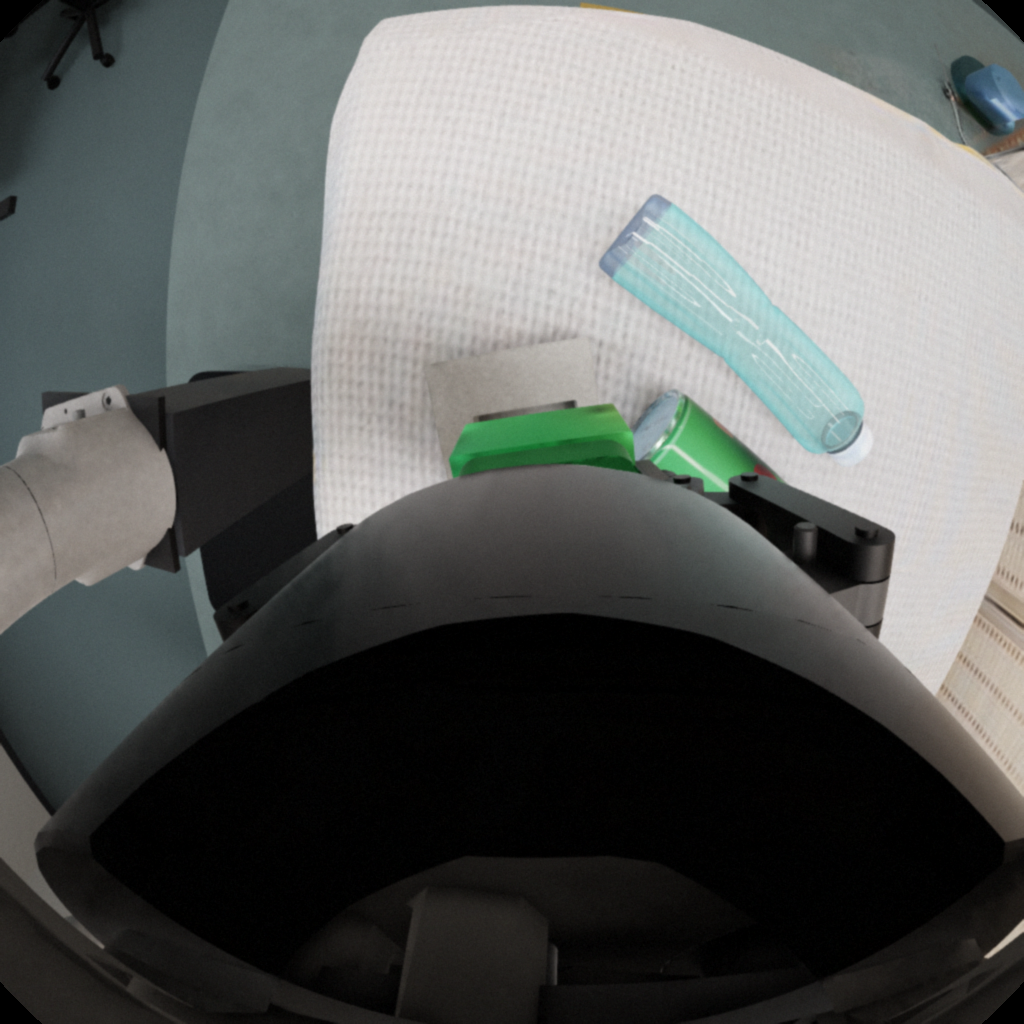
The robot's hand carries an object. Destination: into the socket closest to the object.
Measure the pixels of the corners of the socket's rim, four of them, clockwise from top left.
(472, 416), (576, 399), (590, 499), (491, 513)

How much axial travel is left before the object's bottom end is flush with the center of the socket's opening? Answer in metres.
Can't tell exactly when looking along the axis: roughly 0.0800 to 0.1100 m. A side view would settle it.

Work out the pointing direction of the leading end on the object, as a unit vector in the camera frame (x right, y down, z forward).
[0.04, -0.44, 0.90]

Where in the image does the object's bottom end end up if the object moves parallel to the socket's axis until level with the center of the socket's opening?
(544, 441)

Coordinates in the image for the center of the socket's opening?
(532, 458)

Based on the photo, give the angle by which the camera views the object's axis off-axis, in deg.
23 deg

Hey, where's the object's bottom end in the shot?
(549, 482)

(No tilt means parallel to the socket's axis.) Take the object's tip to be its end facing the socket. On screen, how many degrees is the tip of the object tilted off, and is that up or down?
6°, up

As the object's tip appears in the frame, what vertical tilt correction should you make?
Tip tilted down

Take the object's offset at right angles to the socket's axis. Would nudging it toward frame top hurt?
Yes

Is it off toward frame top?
Yes
